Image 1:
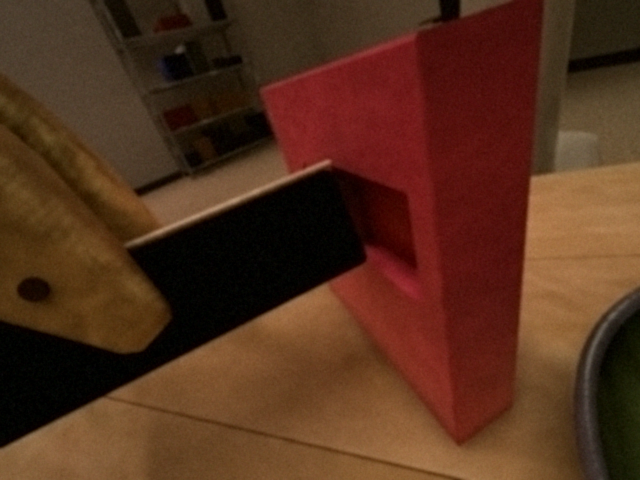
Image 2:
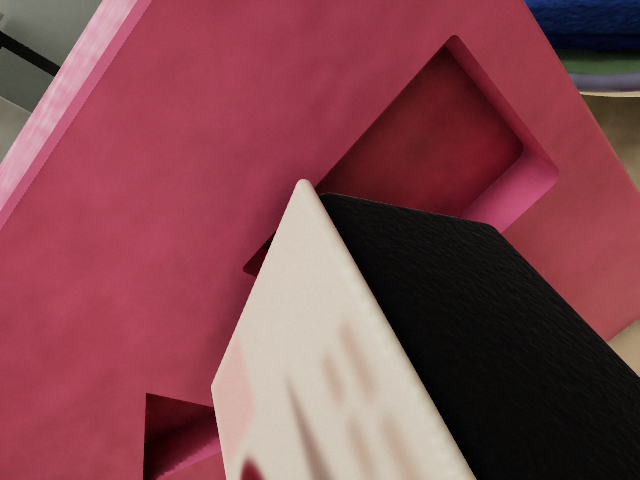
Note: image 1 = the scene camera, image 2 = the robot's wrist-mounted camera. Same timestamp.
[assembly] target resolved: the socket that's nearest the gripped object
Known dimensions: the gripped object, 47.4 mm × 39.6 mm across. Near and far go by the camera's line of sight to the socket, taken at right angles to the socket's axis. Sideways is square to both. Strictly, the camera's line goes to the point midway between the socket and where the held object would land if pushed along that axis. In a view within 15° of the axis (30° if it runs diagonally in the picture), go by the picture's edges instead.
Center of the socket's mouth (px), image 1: [372, 228]
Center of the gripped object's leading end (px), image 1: [333, 212]
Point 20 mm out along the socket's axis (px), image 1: [327, 250]
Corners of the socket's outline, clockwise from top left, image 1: [330, 165], [406, 192], [423, 306], [353, 248]
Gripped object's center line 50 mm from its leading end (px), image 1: [223, 263]
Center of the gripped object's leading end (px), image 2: [346, 303]
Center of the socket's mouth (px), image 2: [413, 219]
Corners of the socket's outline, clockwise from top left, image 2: [454, 31], [565, 174], [387, 336], [240, 270]
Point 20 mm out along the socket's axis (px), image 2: [470, 290]
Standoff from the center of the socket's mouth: 7.4 mm
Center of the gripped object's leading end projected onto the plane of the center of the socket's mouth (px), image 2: [332, 277]
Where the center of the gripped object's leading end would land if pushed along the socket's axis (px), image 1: [347, 206]
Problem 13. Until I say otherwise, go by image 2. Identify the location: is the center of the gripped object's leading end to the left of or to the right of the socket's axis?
Left
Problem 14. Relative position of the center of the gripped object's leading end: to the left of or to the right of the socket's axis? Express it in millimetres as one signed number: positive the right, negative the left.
-19.1
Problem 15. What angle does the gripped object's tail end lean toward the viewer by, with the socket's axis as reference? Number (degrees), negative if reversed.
-1
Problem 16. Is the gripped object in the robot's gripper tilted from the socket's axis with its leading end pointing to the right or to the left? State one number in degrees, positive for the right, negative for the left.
+1
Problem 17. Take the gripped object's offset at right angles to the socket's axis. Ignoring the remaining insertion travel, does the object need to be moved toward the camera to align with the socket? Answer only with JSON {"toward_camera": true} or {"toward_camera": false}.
{"toward_camera": true}
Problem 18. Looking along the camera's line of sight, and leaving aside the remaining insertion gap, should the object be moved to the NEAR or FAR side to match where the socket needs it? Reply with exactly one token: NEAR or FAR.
NEAR
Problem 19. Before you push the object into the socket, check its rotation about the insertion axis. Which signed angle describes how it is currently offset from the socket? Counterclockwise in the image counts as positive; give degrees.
+21°
